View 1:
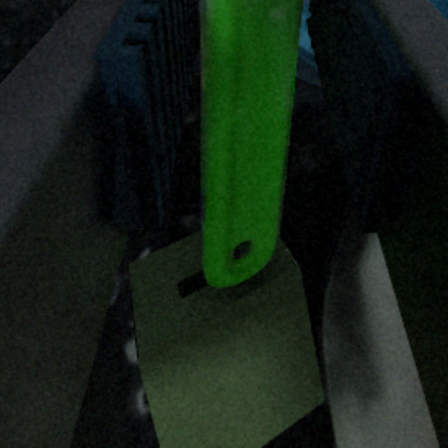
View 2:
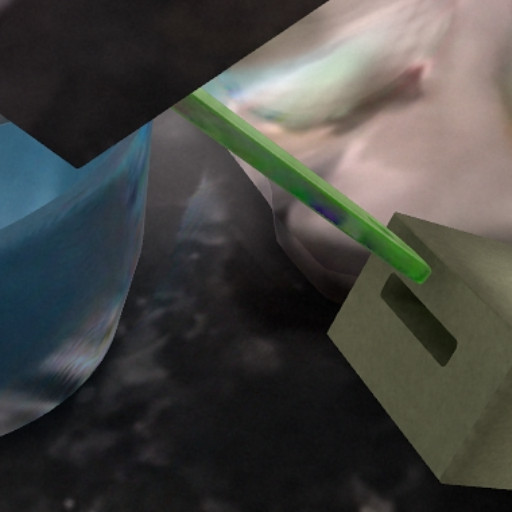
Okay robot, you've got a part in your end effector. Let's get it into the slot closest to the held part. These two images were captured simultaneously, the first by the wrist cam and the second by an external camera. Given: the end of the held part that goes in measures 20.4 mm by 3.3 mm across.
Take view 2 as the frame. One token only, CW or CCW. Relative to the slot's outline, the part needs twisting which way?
CW
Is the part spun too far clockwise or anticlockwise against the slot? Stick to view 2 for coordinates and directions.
anticlockwise
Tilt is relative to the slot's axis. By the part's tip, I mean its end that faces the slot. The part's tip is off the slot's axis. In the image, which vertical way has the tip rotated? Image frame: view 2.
Down
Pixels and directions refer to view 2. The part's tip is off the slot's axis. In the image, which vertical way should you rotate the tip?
Up
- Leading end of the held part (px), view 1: [240, 276]
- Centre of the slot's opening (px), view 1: [219, 269]
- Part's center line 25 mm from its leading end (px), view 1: [244, 201]
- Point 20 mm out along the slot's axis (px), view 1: [204, 202]
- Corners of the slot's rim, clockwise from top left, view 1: [176, 282], [253, 243], [260, 256], [180, 299]
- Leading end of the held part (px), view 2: [415, 265]
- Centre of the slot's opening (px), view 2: [417, 317]
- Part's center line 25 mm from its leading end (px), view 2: [316, 192]
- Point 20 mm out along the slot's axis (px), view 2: [327, 298]
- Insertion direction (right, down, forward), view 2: [0.80, 0.19, 0.57]
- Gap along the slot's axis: 2.8 mm
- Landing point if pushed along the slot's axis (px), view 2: [427, 268]
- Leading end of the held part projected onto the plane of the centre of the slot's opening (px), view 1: [242, 285]
